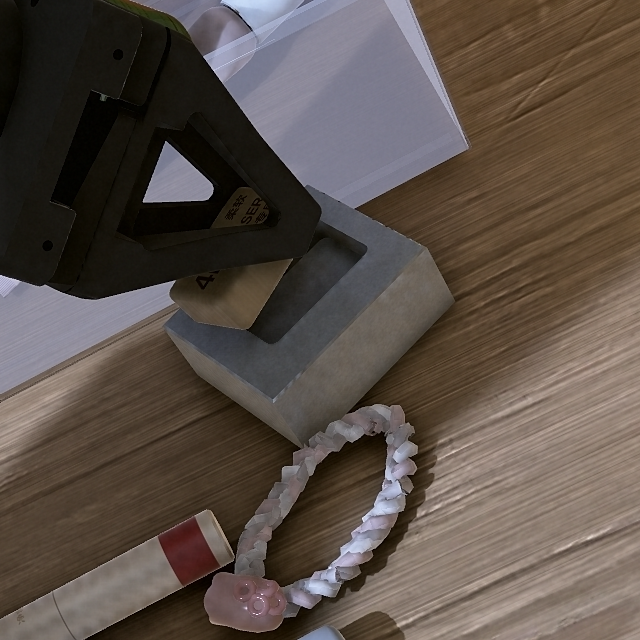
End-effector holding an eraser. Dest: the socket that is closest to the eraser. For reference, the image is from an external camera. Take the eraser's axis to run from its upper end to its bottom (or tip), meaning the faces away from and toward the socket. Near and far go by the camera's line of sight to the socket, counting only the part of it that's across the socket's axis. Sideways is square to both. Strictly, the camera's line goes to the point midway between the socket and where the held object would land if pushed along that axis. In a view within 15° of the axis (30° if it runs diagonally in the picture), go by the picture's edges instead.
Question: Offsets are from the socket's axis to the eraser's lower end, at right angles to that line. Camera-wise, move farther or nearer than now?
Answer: Farther

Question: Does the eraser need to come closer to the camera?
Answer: No.

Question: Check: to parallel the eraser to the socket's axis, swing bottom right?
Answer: No

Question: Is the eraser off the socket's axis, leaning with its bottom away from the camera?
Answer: No

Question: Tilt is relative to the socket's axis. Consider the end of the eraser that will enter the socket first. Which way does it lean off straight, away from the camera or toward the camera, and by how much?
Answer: Toward the camera, 7.6°

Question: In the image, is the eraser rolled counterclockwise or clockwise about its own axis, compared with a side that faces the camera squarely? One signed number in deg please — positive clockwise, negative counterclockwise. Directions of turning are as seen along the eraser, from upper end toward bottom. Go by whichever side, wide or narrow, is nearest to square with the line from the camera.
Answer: -22.8

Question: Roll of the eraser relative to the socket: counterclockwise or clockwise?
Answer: Counterclockwise

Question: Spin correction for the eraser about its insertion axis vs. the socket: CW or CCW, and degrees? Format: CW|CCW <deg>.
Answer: CW 12.6

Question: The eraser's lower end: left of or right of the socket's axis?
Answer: Left

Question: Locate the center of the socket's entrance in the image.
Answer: (293, 279)

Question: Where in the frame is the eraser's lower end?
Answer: (257, 271)

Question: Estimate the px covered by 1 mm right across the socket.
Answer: 3.5

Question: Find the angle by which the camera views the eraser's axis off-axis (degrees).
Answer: 57.5°

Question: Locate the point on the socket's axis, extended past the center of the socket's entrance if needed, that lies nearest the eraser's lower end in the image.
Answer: (276, 252)

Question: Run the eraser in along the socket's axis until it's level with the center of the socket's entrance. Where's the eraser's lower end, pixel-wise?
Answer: (274, 298)
